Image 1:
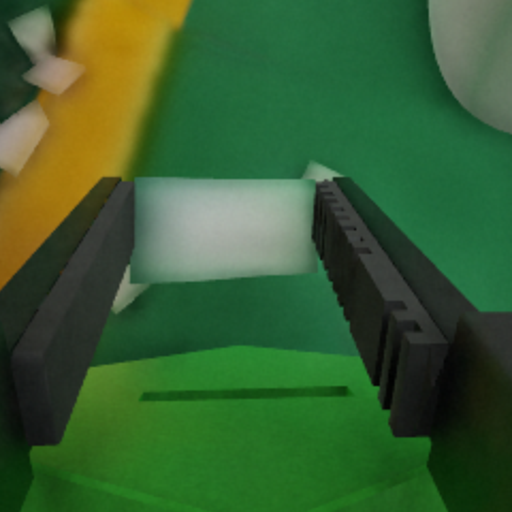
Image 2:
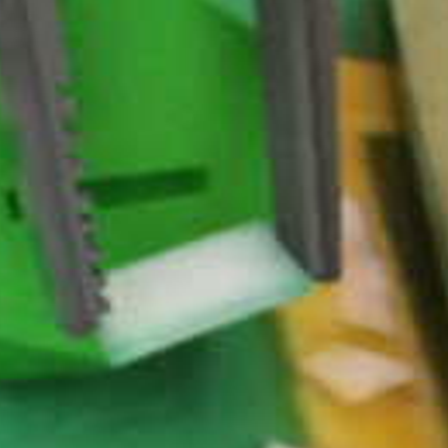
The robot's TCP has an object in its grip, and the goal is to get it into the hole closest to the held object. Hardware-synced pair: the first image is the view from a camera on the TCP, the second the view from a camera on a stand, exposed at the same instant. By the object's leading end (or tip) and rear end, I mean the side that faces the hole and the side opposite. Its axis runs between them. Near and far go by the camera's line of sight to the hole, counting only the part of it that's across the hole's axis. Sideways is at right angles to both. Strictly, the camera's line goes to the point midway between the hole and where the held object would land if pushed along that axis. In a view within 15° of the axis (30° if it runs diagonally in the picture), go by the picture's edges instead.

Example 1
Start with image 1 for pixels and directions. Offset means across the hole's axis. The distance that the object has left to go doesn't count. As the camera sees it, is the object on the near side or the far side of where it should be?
the far side
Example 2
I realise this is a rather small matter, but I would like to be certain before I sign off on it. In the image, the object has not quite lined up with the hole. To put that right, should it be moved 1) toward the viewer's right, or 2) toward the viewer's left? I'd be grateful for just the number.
1
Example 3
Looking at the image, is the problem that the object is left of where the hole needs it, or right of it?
It's left of it.
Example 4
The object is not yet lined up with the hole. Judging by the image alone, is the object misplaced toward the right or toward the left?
Toward the left
